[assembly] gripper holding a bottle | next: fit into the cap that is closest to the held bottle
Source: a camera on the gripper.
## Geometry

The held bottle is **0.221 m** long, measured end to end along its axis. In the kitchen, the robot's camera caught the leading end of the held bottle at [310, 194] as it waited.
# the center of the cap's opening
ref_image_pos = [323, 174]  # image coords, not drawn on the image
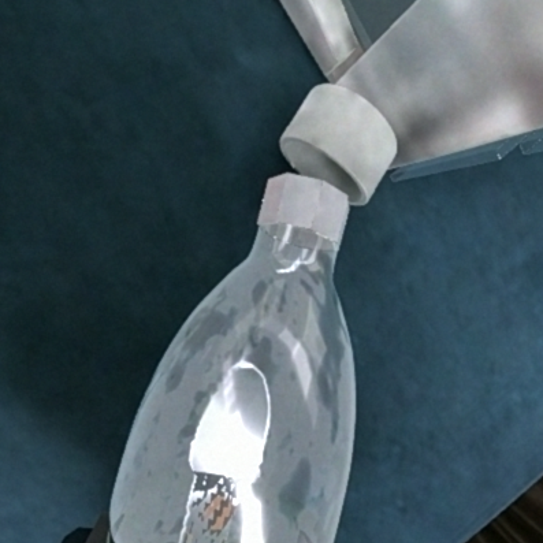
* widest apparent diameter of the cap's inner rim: 93 px
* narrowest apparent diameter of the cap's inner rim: 30 px
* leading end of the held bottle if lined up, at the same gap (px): [310, 194]
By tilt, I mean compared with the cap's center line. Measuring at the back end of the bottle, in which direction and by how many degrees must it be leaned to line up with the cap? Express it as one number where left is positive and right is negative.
+17°
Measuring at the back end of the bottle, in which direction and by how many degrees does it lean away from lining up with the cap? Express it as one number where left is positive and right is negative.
-17°
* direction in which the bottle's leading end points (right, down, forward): [0.25, -0.97, -0.02]
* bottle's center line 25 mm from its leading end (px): [289, 272]
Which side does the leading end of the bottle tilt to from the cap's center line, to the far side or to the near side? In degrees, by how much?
6 degrees to the far side
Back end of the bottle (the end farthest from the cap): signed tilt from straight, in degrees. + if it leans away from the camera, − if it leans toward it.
-6°
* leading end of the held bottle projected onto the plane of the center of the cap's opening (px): [322, 173]
